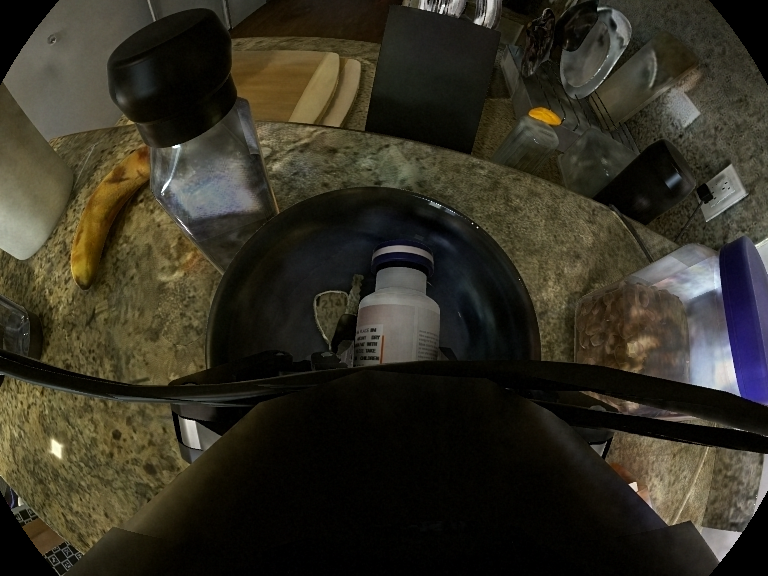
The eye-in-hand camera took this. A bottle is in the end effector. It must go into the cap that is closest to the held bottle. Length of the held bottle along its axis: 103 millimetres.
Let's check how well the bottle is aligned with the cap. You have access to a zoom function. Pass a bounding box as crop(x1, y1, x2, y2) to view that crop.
crop(330, 240, 480, 390)
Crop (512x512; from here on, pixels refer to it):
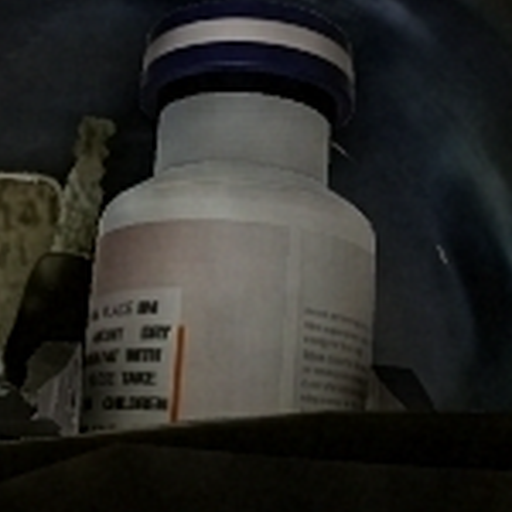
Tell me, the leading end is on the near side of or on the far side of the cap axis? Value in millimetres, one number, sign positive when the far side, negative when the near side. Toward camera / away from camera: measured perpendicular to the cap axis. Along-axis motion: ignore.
1.6
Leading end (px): (244, 125)
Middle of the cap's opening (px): (246, 109)
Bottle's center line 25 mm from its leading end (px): (235, 256)
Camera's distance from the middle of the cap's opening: 18.9 cm
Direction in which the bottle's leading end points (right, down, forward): [0.08, -0.94, 0.32]
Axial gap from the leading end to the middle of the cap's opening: 2.6 mm
